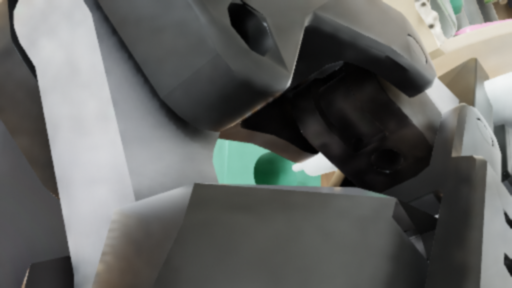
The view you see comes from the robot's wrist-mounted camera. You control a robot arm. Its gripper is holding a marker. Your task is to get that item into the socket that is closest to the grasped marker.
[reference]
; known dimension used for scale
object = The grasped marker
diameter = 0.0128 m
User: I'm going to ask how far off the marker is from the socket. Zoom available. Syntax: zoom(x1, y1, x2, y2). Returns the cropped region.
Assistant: zoom(210, 110, 330, 230)
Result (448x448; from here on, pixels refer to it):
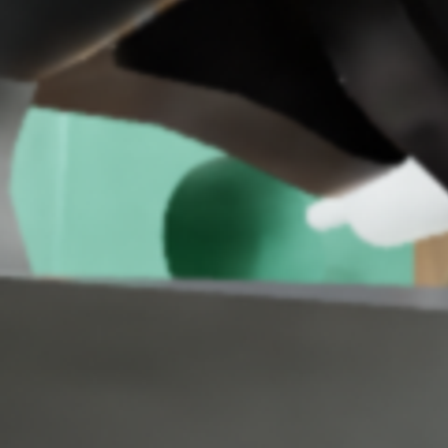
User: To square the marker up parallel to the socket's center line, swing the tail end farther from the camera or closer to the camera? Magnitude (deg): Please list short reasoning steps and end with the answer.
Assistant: Leading end at (312, 218)
10 mm back along its center line: (380, 197)
If it were straight, that would be at (381, 188)
The difference has a component of 4.1 px closer to the camera
At about 9.15 px/mm, that's 4.1 / 9.15 = 0.4 mm
Its tail end leans asin(0.4 / 10) = 2° that way, so its leading end points farther from the camera
Answer: 2° farther
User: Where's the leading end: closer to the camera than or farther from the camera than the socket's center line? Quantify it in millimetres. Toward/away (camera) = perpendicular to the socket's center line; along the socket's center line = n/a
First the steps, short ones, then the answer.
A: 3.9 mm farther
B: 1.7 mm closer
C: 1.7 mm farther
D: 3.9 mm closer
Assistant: Leading end at (312, 218), socket at (245, 248)
Gap along the axis ≈ 5.4 mm
Pushed straight in, it lands at (277, 234)
Its miss has a component of 35.5 px farther from the camera
Scale that way ≈ 9.0 px/mm
Offset = 35.5 / 9.0 = 3.9 mm
Answer: A
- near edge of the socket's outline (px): (172, 280)
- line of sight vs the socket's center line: 37°
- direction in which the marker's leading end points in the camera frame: [-0.51, 0.21, 0.83]
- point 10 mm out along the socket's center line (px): (310, 220)
